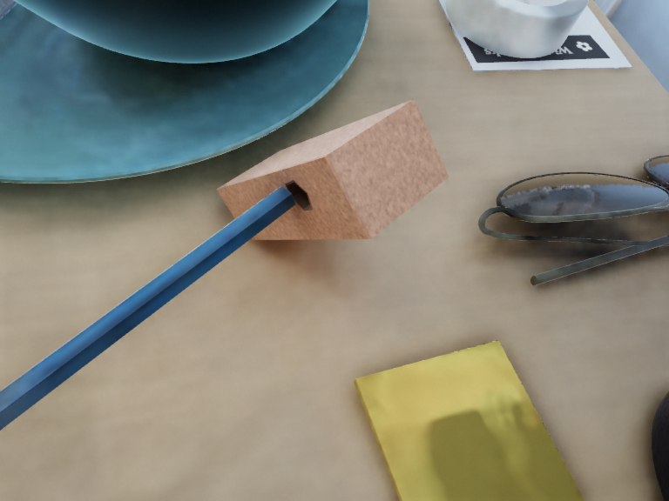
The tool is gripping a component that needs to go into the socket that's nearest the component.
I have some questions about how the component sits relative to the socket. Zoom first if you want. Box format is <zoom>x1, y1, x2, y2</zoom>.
<zoom>210, 150, 330, 270</zoom>
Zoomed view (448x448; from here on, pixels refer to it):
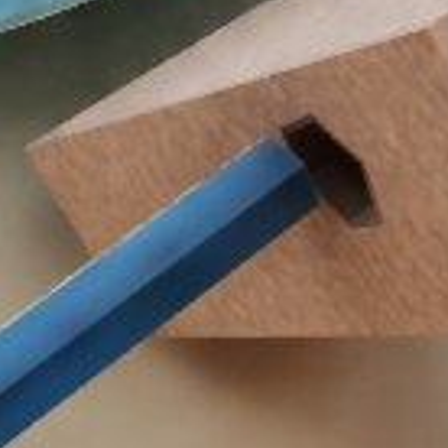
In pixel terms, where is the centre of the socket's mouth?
[332, 172]
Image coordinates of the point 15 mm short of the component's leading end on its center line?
[135, 283]
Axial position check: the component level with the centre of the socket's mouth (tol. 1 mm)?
yes
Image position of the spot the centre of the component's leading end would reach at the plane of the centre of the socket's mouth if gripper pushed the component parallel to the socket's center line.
[293, 165]
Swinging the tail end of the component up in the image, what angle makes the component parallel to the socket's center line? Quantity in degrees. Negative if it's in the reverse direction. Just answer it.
3
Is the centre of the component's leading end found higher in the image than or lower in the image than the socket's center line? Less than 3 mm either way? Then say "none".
none
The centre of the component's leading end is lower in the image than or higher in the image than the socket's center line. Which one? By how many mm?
2.0 mm higher
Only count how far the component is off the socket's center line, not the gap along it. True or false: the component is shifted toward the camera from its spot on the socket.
False
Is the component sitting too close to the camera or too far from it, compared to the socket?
Too far
